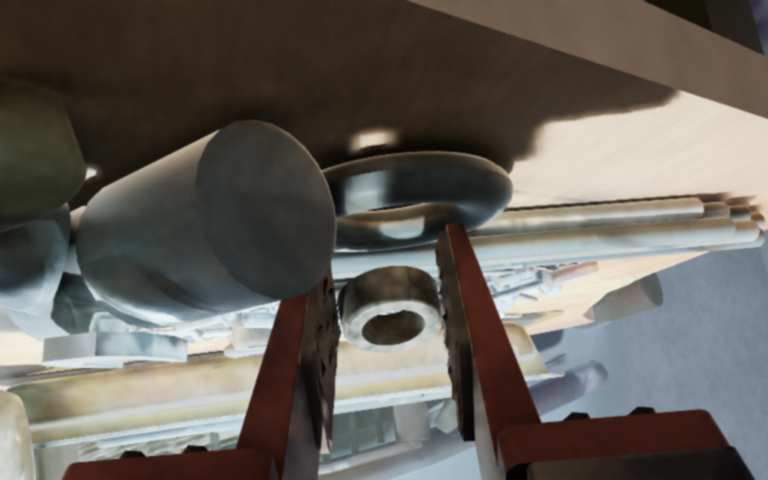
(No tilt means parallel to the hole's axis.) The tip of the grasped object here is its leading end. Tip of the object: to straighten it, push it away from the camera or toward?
Toward
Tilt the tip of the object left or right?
Right
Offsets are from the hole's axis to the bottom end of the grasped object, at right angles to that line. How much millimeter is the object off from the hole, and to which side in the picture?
3.9 mm to the left
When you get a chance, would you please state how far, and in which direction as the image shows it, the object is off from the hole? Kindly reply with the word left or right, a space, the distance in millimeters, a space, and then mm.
left 3.9 mm
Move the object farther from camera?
No
